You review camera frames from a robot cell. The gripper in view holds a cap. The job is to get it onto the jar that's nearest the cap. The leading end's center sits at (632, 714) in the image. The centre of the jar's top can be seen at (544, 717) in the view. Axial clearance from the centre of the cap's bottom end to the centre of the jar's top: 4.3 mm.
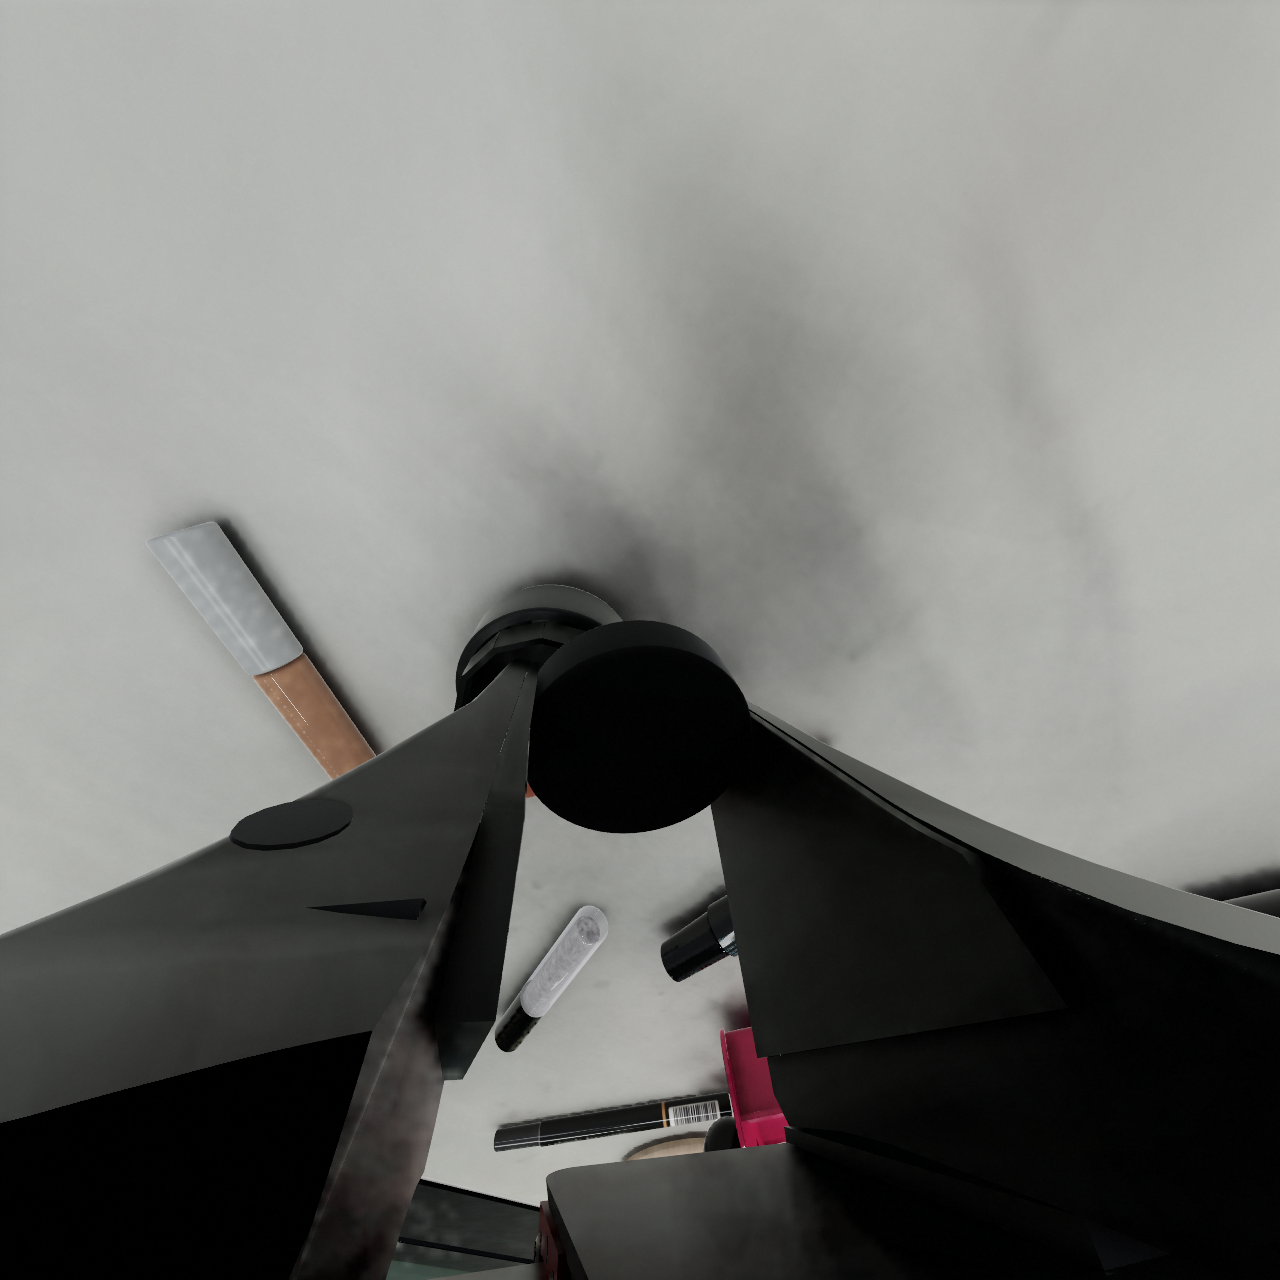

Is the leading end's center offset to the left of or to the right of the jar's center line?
Right
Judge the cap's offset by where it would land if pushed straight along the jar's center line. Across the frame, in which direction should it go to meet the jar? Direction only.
left
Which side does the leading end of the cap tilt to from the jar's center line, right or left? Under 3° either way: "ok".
Left
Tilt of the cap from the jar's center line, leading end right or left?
Left
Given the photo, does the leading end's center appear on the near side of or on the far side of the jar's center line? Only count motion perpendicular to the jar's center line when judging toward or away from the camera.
Near side
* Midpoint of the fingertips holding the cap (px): (634, 672)
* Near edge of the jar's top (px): (544, 639)
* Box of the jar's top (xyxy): [455, 639, 630, 782]
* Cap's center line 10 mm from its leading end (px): (638, 742)
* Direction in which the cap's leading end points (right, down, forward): [-0.14, -0.44, 0.89]
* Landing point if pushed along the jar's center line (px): (631, 703)
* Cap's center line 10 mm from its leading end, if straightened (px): (634, 742)
